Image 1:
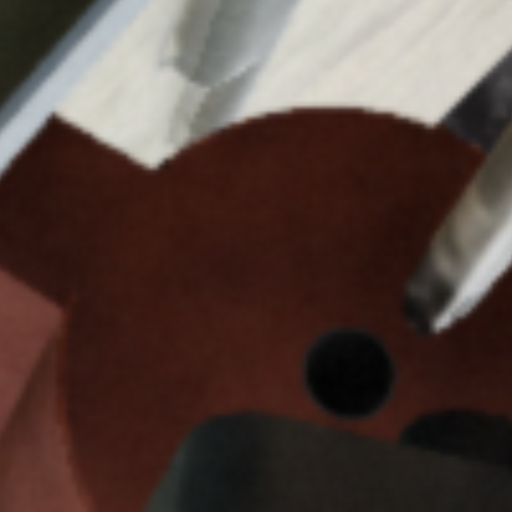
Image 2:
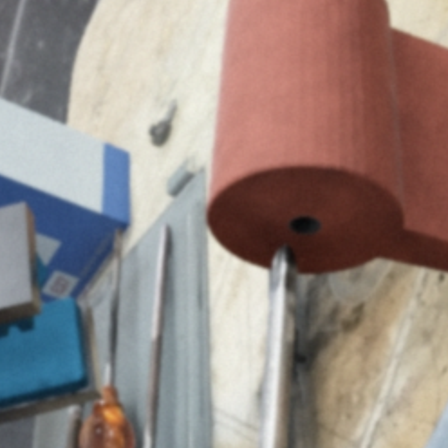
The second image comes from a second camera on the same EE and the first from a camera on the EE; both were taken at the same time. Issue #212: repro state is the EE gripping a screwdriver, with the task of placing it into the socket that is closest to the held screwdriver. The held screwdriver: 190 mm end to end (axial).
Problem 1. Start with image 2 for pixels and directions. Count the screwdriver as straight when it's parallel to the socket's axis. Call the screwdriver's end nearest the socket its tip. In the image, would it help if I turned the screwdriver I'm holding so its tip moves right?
No

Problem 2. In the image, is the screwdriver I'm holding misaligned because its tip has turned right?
Yes

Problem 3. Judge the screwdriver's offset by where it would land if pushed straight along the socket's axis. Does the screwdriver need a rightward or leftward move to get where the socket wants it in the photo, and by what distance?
Rightward, 3.7 mm

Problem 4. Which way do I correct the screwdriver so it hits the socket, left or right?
right

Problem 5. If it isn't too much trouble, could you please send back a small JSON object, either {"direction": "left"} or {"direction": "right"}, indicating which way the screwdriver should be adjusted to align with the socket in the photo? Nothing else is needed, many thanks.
{"direction": "right"}

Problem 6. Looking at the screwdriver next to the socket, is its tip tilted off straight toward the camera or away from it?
Its tip is tilted off toward the camera.

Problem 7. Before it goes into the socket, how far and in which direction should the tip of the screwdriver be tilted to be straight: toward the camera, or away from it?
4° away from the camera

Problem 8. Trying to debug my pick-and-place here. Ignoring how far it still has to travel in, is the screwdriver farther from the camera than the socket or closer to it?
Farther
